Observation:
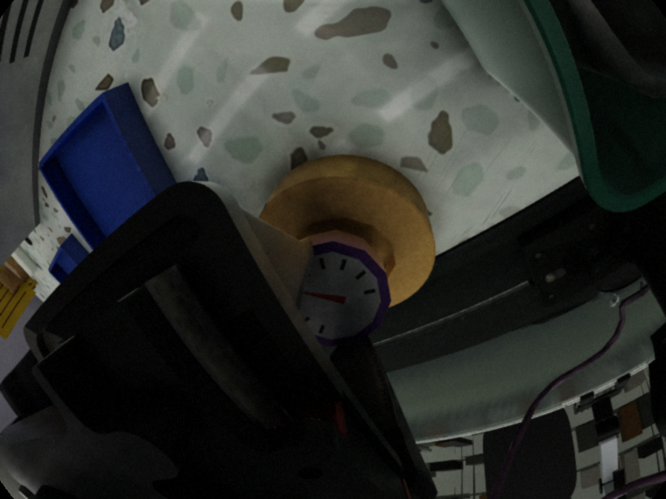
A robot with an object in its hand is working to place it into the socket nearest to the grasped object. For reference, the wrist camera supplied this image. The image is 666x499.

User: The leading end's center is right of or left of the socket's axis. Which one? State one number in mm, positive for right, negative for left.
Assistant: -2.3

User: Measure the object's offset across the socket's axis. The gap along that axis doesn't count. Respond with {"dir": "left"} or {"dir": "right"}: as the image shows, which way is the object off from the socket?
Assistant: {"dir": "left"}

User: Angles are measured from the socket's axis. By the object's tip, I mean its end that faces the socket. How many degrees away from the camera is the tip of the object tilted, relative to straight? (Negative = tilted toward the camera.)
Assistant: 26°

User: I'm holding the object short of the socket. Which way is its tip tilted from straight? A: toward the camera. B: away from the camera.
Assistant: B

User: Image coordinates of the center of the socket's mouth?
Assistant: [342, 260]

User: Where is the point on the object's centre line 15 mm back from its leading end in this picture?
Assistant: [332, 293]

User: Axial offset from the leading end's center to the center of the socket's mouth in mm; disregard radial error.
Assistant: 13.0 mm

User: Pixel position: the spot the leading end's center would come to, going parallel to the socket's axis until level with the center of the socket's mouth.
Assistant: [337, 260]

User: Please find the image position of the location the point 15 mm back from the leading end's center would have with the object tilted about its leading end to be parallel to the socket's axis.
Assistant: [330, 305]

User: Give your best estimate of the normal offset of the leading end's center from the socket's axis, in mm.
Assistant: 2.3

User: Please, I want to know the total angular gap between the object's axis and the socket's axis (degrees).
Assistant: 26
